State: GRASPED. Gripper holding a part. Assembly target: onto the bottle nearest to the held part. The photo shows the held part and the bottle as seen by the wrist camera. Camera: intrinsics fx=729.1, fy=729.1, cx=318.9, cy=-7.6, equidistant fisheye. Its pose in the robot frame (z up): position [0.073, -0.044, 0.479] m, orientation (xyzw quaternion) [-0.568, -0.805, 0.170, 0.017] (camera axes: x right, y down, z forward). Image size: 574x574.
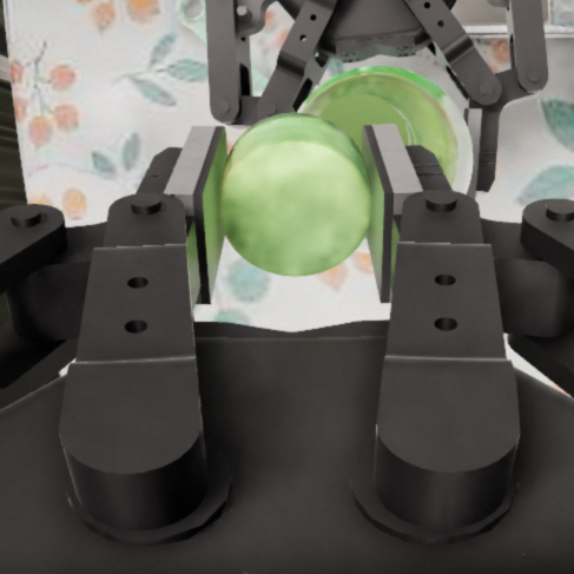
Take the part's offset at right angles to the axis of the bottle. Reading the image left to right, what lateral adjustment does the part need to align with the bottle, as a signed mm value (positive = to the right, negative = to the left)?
+10.1 mm
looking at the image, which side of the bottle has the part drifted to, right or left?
left
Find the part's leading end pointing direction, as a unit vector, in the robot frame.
[-0.32, -0.32, -0.89]
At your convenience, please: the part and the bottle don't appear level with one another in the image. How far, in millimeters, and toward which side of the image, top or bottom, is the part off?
Toward the bottom, 11.0 mm
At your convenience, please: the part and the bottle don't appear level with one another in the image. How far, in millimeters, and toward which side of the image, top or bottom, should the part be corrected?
Toward the top, 11.0 mm
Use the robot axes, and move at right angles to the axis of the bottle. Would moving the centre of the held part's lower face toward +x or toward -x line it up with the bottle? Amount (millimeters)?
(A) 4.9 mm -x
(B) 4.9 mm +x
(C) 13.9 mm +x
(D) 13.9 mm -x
D
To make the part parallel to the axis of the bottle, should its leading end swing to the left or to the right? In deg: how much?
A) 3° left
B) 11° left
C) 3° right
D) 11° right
D
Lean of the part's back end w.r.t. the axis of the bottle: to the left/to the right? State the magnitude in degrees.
right, 11°
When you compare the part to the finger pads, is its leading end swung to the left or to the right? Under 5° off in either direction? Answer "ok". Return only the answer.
ok
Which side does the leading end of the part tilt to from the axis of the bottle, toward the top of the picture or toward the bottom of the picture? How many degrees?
up, 25°
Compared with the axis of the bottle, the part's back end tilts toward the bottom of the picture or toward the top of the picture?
down
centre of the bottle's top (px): (359, 142)
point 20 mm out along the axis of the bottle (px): (349, 133)
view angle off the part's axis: 22°
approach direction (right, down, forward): [0.17, 0.29, 0.94]
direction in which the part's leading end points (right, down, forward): [-0.03, -0.13, 0.99]
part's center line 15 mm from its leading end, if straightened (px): (279, 176)
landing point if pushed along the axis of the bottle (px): (319, 185)
